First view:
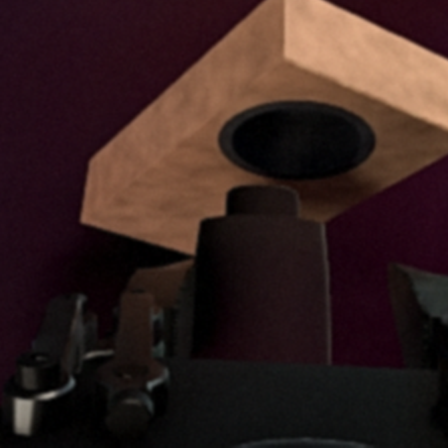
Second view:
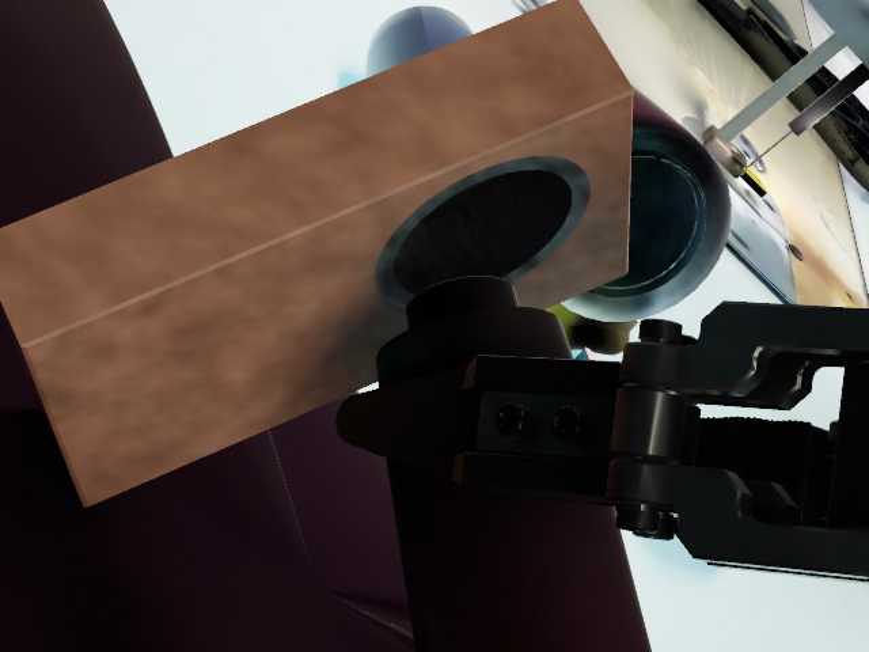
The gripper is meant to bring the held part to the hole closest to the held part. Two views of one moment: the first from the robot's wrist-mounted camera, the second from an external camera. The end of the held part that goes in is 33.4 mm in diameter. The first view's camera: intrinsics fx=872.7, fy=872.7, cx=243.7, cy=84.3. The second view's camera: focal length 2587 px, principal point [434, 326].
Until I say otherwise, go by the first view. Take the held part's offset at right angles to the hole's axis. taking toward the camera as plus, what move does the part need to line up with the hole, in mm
+5.7 mm

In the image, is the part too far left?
Yes

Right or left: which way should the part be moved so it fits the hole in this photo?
right

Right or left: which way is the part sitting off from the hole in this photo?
left

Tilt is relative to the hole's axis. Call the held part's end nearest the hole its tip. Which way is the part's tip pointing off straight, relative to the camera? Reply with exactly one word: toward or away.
toward

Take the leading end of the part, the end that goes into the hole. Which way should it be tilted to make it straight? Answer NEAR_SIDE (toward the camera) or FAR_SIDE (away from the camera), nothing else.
FAR_SIDE
